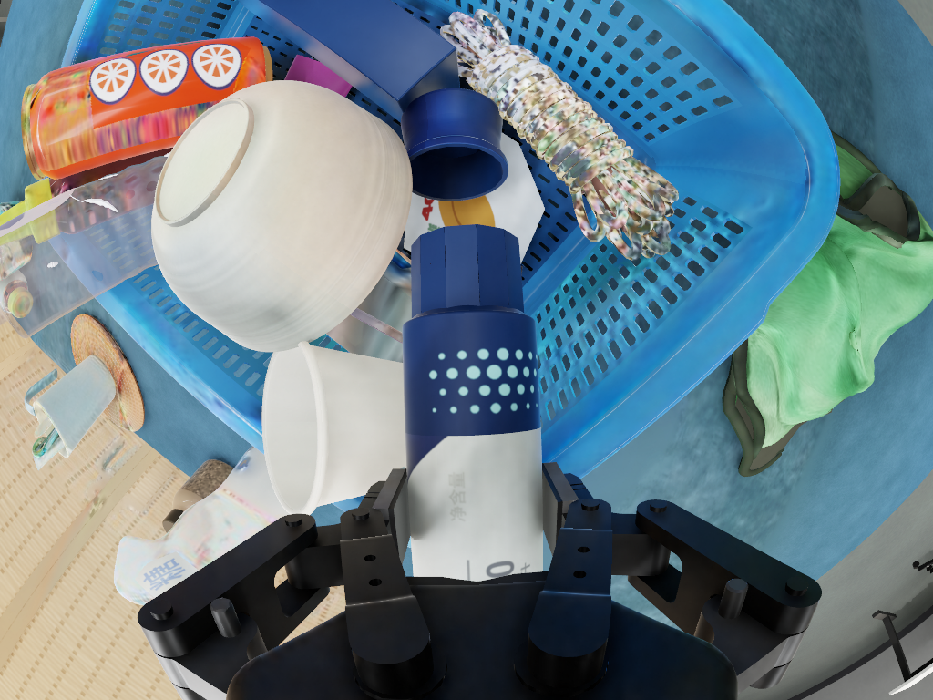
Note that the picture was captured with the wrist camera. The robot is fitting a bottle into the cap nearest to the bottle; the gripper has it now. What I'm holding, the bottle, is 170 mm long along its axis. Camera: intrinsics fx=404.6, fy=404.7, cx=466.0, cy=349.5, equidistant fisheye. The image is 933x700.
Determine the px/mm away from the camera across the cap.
1.2
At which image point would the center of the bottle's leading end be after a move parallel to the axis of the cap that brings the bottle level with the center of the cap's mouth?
(461, 165)
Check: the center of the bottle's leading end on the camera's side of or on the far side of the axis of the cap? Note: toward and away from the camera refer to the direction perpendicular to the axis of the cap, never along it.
Camera's side
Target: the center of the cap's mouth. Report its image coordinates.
(453, 175)
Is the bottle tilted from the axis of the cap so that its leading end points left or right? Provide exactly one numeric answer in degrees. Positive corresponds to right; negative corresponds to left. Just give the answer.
0
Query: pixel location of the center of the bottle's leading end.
(465, 246)
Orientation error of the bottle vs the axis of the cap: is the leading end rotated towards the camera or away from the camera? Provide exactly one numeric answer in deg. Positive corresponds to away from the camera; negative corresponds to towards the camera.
-1
